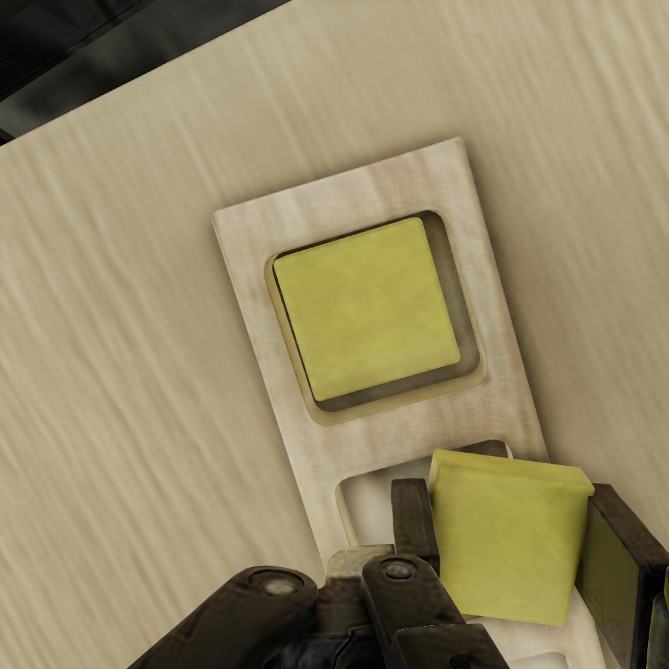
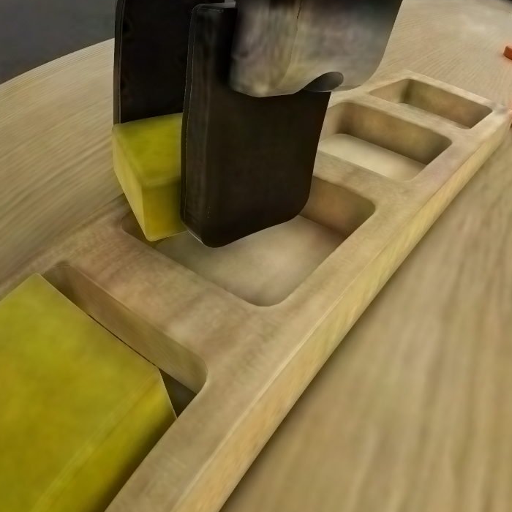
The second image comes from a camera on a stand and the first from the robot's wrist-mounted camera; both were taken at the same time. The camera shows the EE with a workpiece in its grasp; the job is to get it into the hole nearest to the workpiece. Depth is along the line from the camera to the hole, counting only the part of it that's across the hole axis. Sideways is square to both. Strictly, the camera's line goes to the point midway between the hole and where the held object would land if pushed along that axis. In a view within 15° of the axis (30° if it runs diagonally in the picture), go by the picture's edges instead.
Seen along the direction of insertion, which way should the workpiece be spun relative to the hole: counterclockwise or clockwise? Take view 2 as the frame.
It should be spun counterclockwise.

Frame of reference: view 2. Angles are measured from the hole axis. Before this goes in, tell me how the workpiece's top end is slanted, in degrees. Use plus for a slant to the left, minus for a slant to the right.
-2°

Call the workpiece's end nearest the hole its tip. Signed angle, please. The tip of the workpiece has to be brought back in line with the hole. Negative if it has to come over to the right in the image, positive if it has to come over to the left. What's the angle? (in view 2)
-2°

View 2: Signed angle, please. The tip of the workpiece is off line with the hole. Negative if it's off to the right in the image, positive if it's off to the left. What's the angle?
2°

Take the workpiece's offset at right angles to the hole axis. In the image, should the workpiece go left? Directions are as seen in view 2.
No

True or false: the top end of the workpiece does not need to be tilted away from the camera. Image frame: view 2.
True

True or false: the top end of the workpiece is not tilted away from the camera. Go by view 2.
False

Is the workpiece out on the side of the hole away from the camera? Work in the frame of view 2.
Yes

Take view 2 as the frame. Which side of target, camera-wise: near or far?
Far.

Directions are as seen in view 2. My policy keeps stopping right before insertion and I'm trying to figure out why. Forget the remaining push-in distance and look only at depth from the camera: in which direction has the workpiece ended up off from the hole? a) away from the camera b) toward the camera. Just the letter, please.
a
